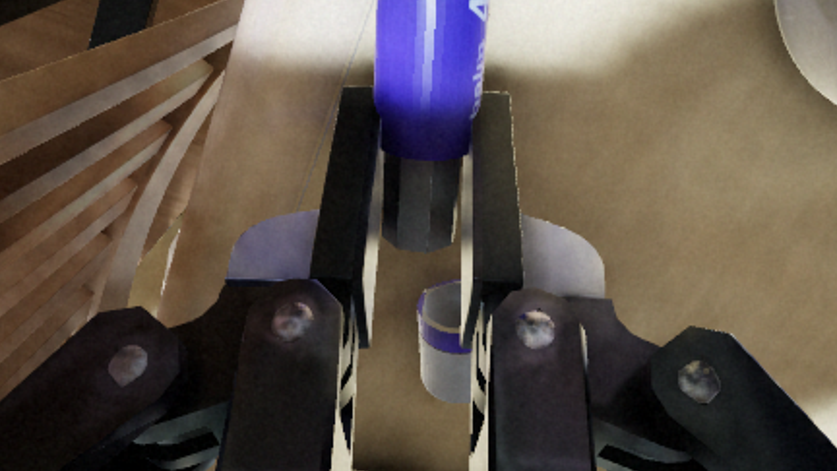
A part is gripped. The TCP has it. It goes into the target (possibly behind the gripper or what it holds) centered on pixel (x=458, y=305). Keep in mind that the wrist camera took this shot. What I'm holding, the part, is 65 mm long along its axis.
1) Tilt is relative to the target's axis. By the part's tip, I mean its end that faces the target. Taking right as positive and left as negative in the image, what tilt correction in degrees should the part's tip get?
5°
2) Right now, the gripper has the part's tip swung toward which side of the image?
Left
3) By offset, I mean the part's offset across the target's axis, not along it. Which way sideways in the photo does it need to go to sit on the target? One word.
right
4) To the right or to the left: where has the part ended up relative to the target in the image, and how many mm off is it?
To the left, 8 mm
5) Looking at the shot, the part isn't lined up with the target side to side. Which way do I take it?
Right
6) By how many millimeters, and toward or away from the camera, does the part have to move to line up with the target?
13 mm away from the camera.
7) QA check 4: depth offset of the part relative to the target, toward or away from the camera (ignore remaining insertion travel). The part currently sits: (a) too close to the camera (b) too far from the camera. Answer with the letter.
a
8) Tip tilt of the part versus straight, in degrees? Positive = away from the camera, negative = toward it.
-4°
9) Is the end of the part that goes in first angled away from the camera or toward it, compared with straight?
toward
